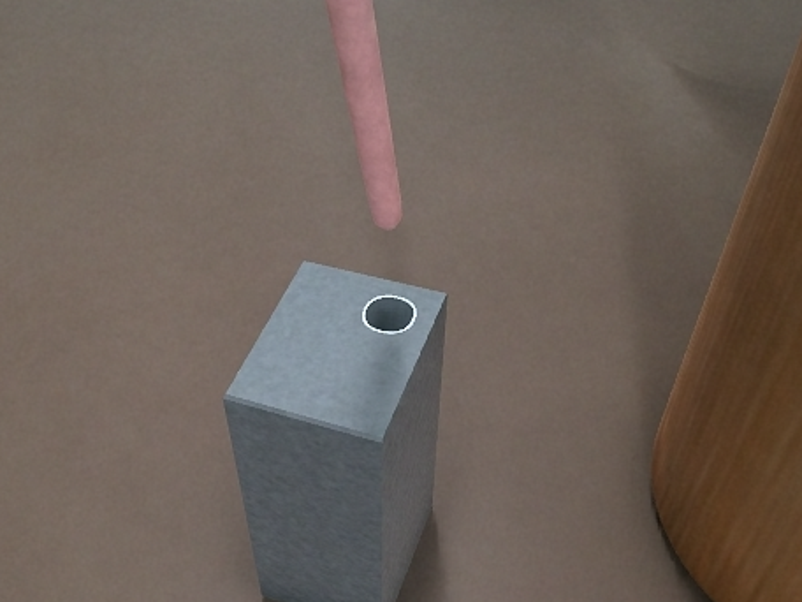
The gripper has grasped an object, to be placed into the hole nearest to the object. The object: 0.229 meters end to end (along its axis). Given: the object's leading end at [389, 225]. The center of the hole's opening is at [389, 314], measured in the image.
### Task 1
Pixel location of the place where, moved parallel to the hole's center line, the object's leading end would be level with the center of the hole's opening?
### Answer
[388, 314]
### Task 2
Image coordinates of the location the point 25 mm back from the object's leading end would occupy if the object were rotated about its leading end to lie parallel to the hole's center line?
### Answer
[390, 58]
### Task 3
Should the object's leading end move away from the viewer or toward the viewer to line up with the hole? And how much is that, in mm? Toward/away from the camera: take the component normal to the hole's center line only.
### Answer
0 mm
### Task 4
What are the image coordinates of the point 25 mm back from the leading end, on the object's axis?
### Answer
[361, 71]
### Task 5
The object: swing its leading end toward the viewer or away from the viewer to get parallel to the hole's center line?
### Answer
toward
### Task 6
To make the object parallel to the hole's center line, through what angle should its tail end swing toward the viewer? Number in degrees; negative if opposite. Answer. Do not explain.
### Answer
-5
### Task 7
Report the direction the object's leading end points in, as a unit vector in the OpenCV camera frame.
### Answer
[0.20, 0.55, 0.81]
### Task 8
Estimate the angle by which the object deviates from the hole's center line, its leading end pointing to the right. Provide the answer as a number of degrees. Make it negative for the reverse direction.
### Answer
8
